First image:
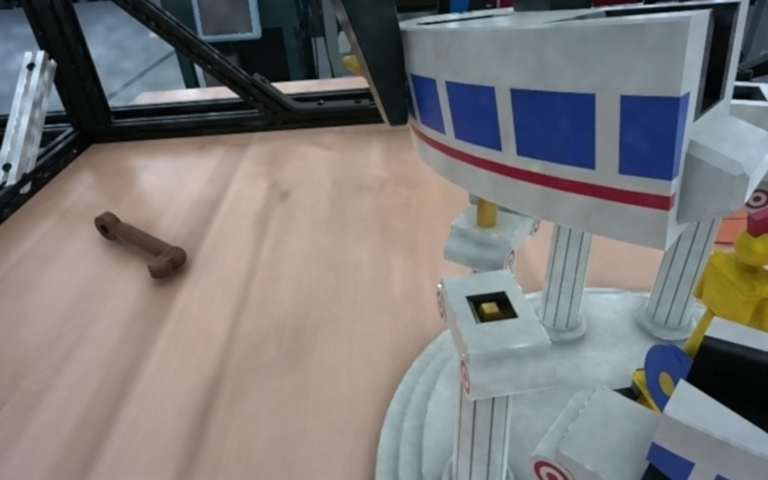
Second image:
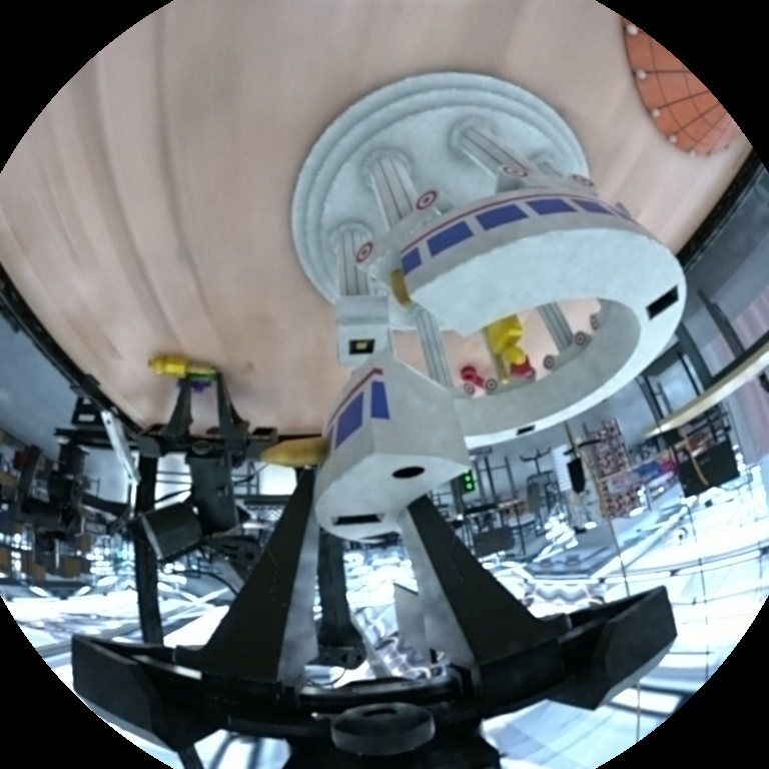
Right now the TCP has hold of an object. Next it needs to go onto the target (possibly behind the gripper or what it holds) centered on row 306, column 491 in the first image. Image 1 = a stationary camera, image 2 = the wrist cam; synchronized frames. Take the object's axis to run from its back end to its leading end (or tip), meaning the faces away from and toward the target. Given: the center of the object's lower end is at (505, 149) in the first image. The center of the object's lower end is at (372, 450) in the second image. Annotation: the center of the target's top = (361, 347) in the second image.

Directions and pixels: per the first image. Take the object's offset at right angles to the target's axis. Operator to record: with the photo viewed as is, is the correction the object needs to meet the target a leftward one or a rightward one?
Leftward
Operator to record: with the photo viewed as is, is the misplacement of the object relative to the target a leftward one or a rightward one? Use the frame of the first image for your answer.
Rightward
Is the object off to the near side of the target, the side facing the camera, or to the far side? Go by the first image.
near
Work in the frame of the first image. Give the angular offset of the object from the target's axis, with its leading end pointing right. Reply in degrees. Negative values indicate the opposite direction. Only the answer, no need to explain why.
+4
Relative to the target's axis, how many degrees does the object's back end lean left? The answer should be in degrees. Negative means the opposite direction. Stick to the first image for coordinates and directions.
+4
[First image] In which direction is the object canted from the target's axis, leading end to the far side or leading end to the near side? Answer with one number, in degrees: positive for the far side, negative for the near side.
-8
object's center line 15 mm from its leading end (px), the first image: (505, 80)
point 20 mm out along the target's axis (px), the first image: (495, 248)
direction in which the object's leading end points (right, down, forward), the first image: [0.10, 0.90, 0.42]
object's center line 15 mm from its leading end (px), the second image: (377, 485)
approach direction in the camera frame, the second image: [-0.13, -0.87, 0.48]
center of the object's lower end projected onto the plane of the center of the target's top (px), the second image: (361, 349)
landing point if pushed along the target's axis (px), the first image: (493, 311)
